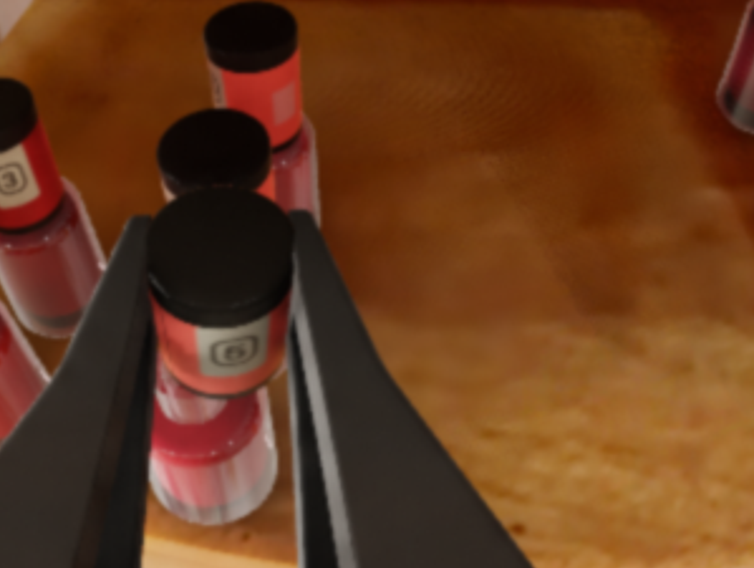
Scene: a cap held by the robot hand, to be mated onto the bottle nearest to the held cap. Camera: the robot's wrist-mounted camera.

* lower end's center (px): (223, 344)
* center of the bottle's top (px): (185, 367)
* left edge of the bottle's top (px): (149, 374)
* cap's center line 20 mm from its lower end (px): (221, 285)
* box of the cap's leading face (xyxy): [161, 292, 285, 399]
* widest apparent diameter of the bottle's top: 74 px
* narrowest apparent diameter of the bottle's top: 61 px
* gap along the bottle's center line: 4.1 mm
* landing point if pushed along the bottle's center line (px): (225, 355)
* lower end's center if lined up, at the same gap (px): (182, 356)
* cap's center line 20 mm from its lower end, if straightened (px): (211, 279)
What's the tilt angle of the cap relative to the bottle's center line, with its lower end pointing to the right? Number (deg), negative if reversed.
-3
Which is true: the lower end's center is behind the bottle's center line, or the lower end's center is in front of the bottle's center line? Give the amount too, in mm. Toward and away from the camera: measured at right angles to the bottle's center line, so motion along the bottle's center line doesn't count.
0.6 mm behind
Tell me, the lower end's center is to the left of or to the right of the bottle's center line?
right
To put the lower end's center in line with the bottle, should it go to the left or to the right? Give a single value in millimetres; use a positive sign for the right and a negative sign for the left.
-7.4
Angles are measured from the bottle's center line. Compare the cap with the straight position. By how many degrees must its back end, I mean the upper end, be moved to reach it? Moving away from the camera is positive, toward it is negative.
+4°
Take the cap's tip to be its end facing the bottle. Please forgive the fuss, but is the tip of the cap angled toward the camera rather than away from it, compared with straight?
No
